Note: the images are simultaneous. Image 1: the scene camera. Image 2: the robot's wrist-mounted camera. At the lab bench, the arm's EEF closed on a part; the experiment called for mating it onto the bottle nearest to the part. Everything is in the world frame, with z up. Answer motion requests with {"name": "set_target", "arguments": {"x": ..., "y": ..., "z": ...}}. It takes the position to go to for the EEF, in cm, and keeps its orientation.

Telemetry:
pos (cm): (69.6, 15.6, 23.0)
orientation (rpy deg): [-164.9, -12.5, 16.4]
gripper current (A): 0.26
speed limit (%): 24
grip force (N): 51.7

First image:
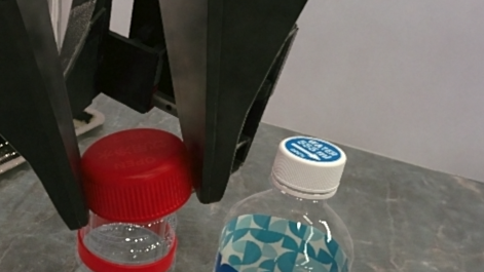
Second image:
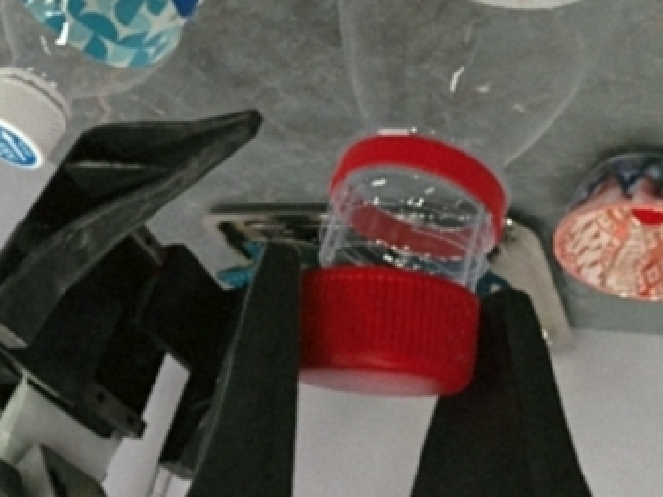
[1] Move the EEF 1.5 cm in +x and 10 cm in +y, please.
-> {"name": "set_target", "arguments": {"x": 71.1, "y": 25.6, "z": 23.0}}
